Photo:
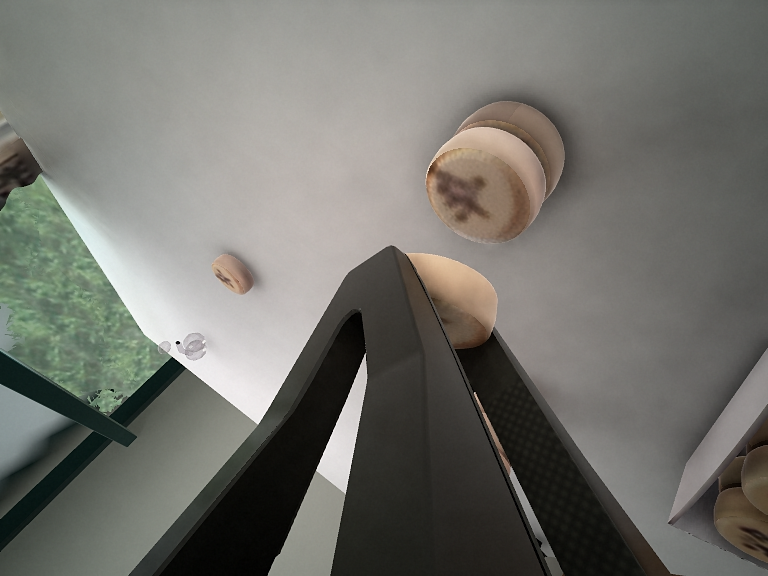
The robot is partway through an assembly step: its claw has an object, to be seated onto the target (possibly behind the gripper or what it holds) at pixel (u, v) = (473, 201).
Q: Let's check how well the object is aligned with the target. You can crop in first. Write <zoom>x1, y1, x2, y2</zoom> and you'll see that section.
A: <zoom>290, 80, 580, 370</zoom>
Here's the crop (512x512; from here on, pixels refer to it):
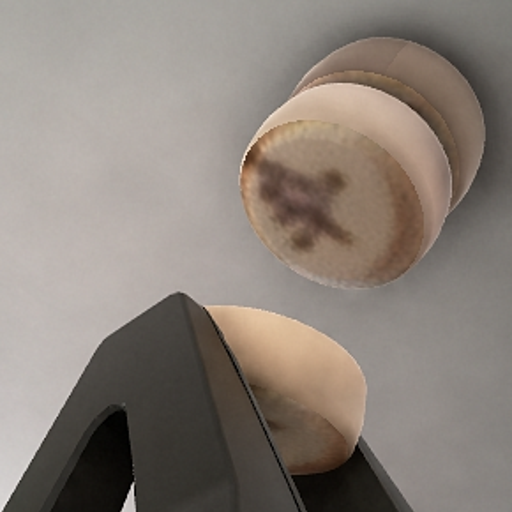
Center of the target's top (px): x=324, y=214
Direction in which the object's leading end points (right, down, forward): [0.30, -0.86, 0.42]
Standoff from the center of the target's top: 18.9 mm
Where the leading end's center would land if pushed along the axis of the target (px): x=327, y=267
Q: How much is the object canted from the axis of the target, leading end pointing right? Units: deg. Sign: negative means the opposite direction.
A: -17
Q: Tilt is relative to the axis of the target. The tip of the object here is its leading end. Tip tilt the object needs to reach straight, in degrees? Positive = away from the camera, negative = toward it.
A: +6°
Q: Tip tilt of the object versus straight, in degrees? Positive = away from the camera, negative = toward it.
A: -6°
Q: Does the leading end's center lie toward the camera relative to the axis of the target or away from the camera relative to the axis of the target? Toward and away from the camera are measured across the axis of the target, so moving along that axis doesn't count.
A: Away
